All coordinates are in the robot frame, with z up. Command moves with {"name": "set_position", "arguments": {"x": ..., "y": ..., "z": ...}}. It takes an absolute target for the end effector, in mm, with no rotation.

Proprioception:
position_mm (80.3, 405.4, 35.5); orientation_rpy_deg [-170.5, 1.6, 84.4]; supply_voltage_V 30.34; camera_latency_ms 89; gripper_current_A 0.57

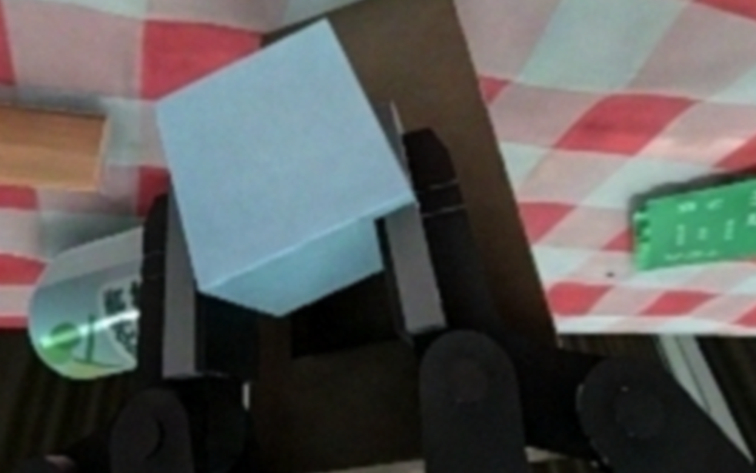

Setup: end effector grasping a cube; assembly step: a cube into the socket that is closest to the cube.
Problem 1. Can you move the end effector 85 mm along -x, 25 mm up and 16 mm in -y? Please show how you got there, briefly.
Now at (80.3, 405.4, 35.5)
Move by (-85.0, -16.0, 25.0)
x: 80.3 - 85.0 = -4.7
y: 405.4 - 16.0 = 389.4
z: 35.5 + 25.0 = 60.5
Final answer: {"name": "set_position", "arguments": {"x": -4.7, "y": 389.4, "z": 60.5}}
